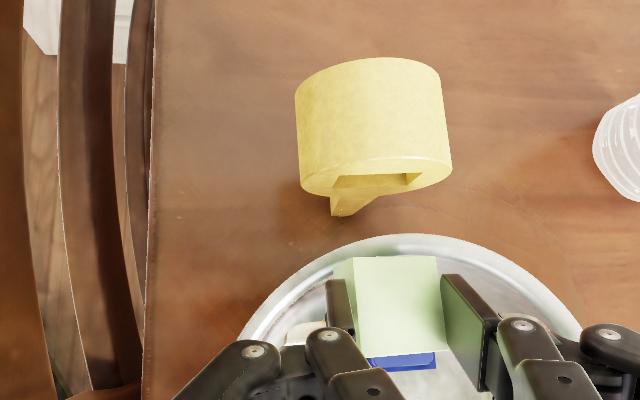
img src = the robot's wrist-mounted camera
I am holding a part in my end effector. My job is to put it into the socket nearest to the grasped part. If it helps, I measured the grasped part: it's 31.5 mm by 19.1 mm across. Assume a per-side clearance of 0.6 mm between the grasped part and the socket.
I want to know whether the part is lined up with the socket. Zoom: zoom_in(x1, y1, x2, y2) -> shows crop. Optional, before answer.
zoom_in(200, 60, 540, 400)
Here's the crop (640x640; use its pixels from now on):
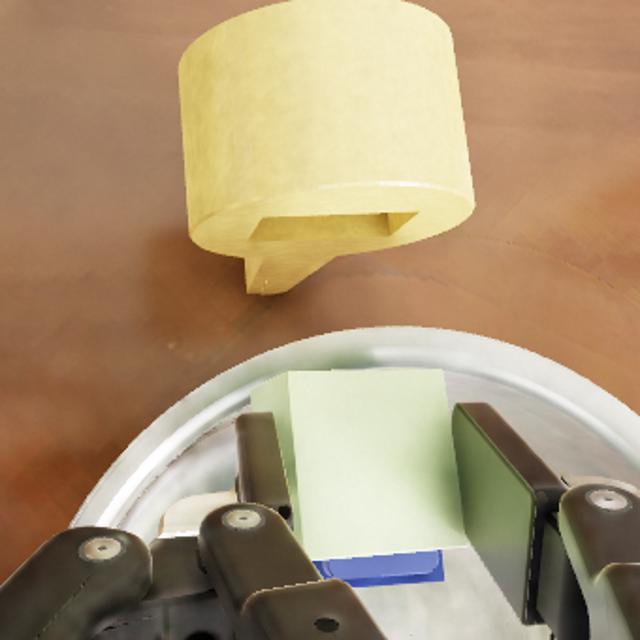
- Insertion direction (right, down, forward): [-0.07, -0.97, 0.21]
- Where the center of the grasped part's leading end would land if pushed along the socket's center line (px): (327, 212)
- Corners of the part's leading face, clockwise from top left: (249, 389), (286, 370), (443, 368), (393, 386)
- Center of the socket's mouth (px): (330, 227)
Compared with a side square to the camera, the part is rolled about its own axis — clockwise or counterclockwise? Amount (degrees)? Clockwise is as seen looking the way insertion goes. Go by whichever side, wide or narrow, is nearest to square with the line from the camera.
Clockwise, 27°
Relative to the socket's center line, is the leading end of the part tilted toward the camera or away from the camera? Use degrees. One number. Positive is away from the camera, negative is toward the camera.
4
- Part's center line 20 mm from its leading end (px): (356, 487)
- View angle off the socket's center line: 76°
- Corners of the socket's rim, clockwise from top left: (262, 217), (420, 211), (389, 236), (246, 242)
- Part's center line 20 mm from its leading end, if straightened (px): (355, 487)
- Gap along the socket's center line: 32.8 mm
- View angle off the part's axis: 81°
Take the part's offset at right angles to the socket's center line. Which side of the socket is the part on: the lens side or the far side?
the lens side
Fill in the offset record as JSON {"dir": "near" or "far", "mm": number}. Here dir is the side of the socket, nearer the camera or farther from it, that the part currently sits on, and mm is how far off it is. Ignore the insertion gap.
{"dir": "near", "mm": 12.7}
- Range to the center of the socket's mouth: 19.2 cm
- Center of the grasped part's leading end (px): (344, 379)
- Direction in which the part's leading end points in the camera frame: [-0.07, -0.96, 0.29]
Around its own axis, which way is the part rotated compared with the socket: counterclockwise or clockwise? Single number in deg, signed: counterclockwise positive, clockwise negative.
-11
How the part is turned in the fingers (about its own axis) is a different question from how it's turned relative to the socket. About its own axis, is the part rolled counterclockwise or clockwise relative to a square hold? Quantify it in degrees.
Clockwise, 16°
